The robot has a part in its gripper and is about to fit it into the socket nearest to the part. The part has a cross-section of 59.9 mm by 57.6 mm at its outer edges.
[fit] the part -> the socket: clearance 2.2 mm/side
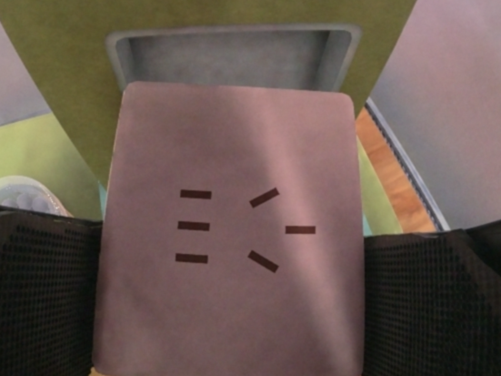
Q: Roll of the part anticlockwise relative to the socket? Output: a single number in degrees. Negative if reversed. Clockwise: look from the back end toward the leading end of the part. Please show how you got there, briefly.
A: Across its leading end, its midline runs from (143, 122) to (324, 132)
Matched to the socket, that would run from (144, 123) to (324, 131)
So it's rolled about 1° clockwise
Final answer: -1
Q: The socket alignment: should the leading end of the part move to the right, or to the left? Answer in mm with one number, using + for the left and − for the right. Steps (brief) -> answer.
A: Leading end at (234, 127), socket at (233, 101)
Gap along the axis ≈ 7.7 mm
Pushed straight in, it lands at (232, 107)
Its miss has a component of 1.0 px to the left
Scale that way ≈ 3.08 px/mm
Offset = 1.0 / 3.08 = 0.3 mm
Final answer: -0.3
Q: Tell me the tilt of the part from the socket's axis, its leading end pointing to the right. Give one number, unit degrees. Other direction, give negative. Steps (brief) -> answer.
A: Leading end at (234, 127)
50 mm back along its center line: (228, 290)
If it were straight, that would be at (250, 288)
The difference has a component of 22.7 px to the left
At about 3.67 px/mm, that's 22.7 / 3.67 = 6.2 mm
Its back end leans asin(6.2 / 50) = 7° that way, so its leading end points to the right
Final answer: 7
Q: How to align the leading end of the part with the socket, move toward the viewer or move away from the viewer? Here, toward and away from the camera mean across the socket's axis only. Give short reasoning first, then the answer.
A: Leading end at (234, 127), socket at (233, 101)
Gap along the axis ≈ 7.7 mm
Pushed straight in, it lands at (232, 107)
Its miss has a component of 6.4 px away from the viewer
Scale that way ≈ 1.75 px/mm
Offset = 6.4 / 1.75 = 3.7 mm
Final answer: toward
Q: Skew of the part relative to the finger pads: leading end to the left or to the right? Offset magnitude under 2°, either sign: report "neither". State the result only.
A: neither
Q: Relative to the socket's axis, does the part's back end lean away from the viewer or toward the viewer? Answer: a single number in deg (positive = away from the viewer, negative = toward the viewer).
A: 7
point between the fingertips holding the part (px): (231, 231)
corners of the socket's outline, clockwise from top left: (112, 38), (355, 30), (310, 142), (149, 151)
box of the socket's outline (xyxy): [112, 30, 355, 151]
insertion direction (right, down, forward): [-0.08, -0.84, 0.54]
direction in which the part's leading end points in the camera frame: [0.04, -0.90, 0.43]
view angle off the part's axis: 66°
